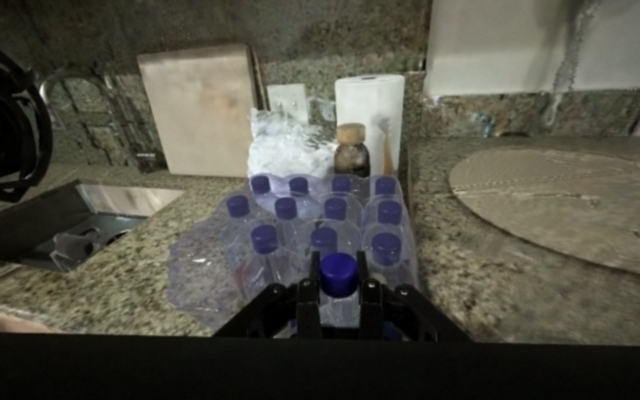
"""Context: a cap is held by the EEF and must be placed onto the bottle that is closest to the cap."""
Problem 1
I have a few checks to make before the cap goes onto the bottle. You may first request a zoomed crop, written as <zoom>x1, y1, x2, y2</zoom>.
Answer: <zoom>280, 240, 380, 340</zoom>
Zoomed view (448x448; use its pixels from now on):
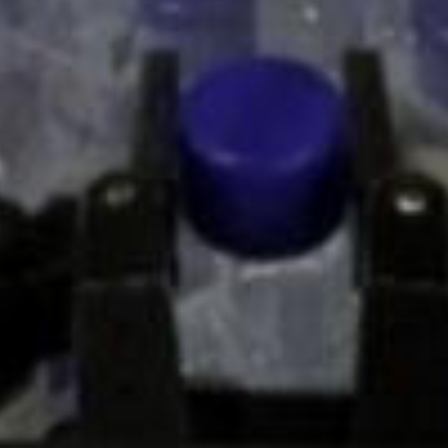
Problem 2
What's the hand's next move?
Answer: Tilt the cap's tail end 4° towards the camera, pivoting on its leading end. Shift the cap 2.7 mm right and 1.9 mm towards the camera. Then push it straight on.
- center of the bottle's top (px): [283, 237]
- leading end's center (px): [265, 196]
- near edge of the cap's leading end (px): [268, 263]
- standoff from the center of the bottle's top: 8.1 mm
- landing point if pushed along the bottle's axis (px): [267, 229]
